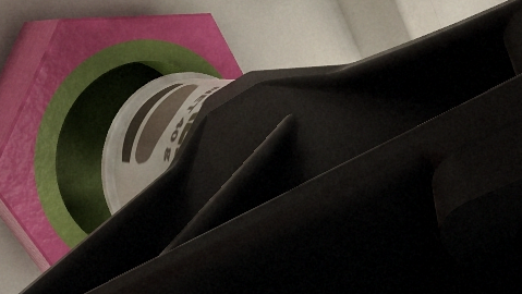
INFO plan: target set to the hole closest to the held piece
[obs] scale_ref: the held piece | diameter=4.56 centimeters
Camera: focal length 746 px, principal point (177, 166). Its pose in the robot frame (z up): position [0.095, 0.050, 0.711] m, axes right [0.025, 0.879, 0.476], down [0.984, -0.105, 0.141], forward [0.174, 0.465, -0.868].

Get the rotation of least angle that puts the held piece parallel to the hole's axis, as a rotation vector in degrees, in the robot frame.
[2, 4, 0]
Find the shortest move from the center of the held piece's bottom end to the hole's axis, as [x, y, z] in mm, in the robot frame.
[-2.4, -8.3, 0.0]
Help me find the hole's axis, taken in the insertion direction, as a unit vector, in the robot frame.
[0.00, 0.00, -1.00]
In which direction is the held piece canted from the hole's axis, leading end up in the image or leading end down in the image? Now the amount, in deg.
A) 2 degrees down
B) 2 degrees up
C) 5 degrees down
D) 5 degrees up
C
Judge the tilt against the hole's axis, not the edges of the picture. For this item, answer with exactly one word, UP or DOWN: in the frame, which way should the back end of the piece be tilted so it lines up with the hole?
DOWN
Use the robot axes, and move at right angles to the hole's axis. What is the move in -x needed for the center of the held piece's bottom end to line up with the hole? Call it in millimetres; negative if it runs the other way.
2
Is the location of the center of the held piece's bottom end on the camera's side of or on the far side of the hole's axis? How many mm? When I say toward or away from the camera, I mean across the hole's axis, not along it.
Far side, 9 mm
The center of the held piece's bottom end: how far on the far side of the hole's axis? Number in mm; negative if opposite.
9
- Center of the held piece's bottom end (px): (186, 166)
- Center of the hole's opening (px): (147, 158)
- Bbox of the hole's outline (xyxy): [56, 61, 229, 252]
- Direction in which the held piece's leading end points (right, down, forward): [-0.50, -0.06, 0.87]
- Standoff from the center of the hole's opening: 4 mm
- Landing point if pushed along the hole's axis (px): (178, 164)
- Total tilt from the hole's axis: 5 degrees
